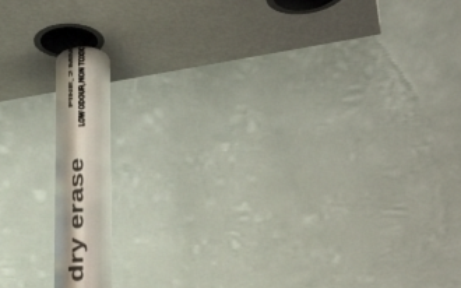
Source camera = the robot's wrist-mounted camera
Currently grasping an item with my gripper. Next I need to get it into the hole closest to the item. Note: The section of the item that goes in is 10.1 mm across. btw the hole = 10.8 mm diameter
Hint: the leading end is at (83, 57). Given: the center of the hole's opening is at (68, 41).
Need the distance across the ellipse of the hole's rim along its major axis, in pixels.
57
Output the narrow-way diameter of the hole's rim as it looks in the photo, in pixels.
28
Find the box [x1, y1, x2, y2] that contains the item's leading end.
[56, 44, 109, 69]
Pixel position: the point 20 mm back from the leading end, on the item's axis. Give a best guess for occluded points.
(83, 156)
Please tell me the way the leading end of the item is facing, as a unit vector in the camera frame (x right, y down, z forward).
[0.01, -0.95, 0.30]
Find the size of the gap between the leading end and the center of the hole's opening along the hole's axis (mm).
2.0
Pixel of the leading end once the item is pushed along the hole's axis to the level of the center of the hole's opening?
(83, 47)
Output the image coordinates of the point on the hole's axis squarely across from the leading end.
(68, 51)
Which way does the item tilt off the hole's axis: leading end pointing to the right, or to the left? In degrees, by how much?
0°
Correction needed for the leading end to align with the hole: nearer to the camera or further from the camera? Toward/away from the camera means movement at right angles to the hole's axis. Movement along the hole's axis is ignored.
Nearer
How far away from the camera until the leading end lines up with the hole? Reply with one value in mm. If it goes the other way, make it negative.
-2.4
